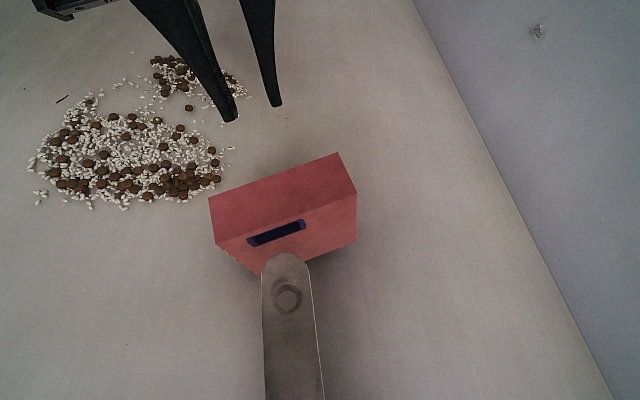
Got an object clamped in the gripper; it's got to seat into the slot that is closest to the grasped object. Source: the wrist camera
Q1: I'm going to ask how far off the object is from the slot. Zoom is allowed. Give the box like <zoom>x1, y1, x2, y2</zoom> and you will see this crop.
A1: <zoom>180, 130, 450, 400</zoom>
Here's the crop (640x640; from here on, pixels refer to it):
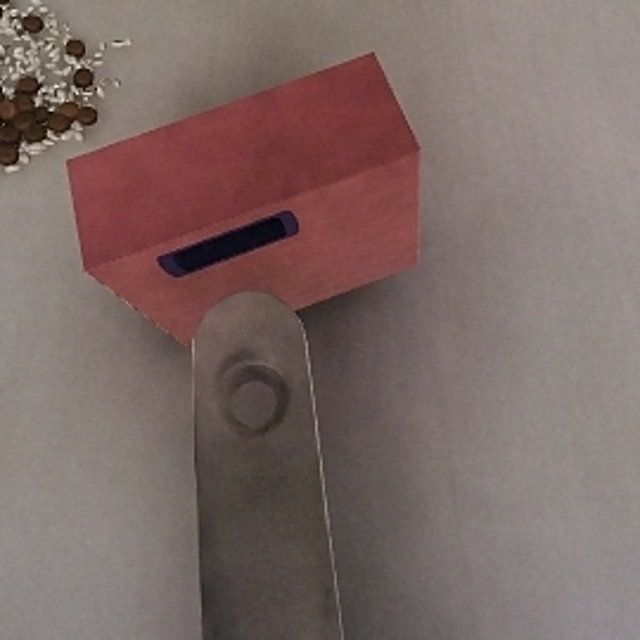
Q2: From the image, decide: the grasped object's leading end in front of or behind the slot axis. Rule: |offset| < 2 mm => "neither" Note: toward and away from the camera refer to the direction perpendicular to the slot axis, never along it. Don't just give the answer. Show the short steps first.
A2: Leading end at (245, 295), slot at (230, 245)
Gap along the axis ≈ 12.9 mm
Pushed straight in, it lands at (231, 244)
Its miss has a component of 0.2 px toward the viewer
Scale that way ≈ 1.8 px/mm
Offset = 0.2 / 1.8 = 0.1 mm
Final answer: neither
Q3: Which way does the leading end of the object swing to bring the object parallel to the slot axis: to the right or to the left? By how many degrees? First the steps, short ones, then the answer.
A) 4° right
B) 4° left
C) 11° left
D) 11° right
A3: Leading end at (245, 295)
50 mm back along its center line: (266, 550)
If it were straight, that would be at (315, 536)
The difference has a component of 51.6 px to the left
At about 5.5 px/mm, that's 51.6 / 5.5 = 9.4 mm
Its back end leans asin(9.4 / 50) = 11° that way, so its leading end points to the right
Final answer: C
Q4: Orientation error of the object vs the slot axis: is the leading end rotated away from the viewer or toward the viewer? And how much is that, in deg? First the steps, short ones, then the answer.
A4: If it were straight, the object would be seen about 70° from end-on
It's seen about 69° from end-on
Its back end leans 70 - 69 = 1° toward the viewer, so its leading end points away from the viewer
Final answer: away, 1°
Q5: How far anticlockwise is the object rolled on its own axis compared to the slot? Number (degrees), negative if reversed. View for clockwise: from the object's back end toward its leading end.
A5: -11
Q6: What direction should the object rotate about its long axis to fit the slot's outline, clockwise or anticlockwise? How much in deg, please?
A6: anticlockwise, 11°
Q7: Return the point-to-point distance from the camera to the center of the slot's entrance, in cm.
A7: 15.8 cm
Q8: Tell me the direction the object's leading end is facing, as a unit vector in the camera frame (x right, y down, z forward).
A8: [-0.14, -0.84, 0.52]
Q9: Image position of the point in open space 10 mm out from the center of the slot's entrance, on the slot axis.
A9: (242, 283)
